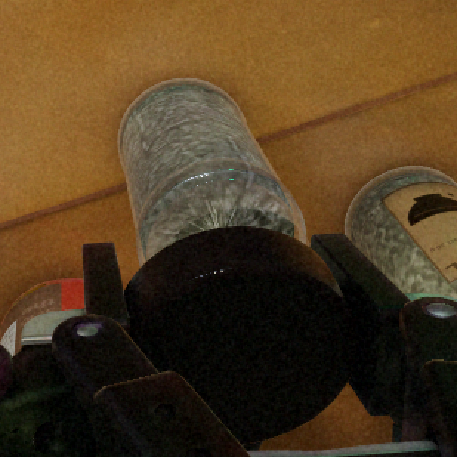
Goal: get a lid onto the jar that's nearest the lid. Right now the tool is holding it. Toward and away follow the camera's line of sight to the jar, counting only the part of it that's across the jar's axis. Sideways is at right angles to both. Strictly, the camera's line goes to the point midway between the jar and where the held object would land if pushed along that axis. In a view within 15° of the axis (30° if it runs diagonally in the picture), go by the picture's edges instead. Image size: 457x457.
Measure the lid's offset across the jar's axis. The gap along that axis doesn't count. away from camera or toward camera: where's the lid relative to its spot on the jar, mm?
toward camera, 13.2 mm
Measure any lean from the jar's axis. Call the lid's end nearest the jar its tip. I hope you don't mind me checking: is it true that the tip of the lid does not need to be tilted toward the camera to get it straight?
Yes
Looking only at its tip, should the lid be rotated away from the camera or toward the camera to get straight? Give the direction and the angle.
Away from the camera, 3.8°
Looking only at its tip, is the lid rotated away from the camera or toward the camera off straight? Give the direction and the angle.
Toward the camera, 3.8°
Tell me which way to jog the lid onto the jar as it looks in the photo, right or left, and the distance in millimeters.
Right, 4.4 millimeters
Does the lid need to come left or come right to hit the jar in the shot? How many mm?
Right, 4.4 mm
